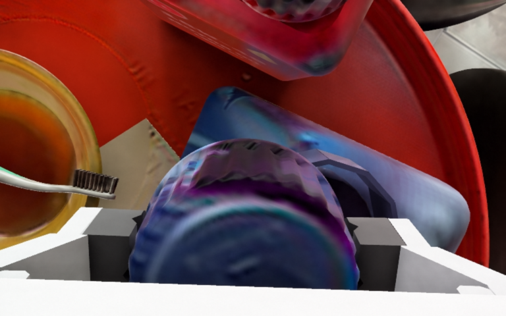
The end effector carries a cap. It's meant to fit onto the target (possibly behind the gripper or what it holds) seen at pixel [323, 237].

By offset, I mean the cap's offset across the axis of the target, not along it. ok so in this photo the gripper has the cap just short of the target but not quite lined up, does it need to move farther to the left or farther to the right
farther to the right
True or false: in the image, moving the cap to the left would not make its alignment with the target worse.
False
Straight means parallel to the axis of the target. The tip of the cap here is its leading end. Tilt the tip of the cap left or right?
Left
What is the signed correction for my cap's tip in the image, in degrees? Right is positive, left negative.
-2°
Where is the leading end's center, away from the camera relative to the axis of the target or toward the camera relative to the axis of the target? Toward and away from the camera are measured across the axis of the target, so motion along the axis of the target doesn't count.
toward
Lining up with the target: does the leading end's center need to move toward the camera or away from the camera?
away
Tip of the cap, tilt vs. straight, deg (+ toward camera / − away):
5°
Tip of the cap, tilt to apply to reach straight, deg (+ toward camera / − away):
-5°
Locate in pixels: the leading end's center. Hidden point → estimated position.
x=244, y=234
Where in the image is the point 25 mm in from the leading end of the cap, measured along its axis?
x=243, y=284
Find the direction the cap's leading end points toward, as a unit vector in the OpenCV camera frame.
[-0.01, -0.24, 0.97]
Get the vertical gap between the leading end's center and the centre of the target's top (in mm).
10.2 mm
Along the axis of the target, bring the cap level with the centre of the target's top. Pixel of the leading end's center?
x=244, y=223
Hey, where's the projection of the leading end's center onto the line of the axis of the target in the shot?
x=330, y=249
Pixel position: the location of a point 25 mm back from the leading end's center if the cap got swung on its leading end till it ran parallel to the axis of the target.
x=245, y=272
